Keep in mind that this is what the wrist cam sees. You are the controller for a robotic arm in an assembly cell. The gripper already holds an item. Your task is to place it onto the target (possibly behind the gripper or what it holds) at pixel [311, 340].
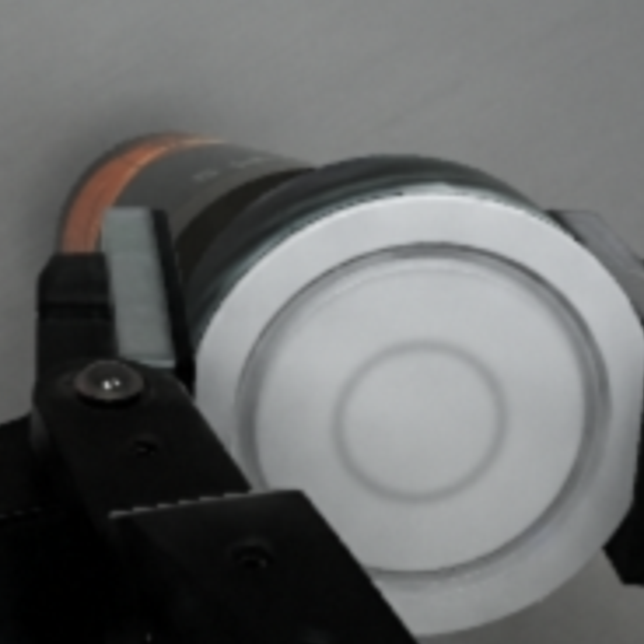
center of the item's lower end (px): (384,364)
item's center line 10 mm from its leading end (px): (411,409)
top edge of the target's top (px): (312,166)
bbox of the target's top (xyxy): [142, 169, 477, 510]
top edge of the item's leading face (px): (396,154)
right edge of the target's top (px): (480,337)
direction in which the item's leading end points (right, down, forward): [0.00, -0.22, 0.98]
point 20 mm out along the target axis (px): (365,375)
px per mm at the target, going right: 8.4
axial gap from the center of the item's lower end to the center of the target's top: 37.1 mm
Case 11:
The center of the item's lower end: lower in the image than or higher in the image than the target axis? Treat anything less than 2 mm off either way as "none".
higher
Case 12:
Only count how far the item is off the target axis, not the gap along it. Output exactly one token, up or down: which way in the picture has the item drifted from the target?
up
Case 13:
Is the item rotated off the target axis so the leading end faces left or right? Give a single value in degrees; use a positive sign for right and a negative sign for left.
+5
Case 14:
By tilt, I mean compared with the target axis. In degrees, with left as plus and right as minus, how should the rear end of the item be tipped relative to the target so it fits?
-5°
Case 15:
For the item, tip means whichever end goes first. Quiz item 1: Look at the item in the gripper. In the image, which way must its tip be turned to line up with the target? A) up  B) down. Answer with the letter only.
B
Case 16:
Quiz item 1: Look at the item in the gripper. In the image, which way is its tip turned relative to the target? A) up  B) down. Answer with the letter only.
A
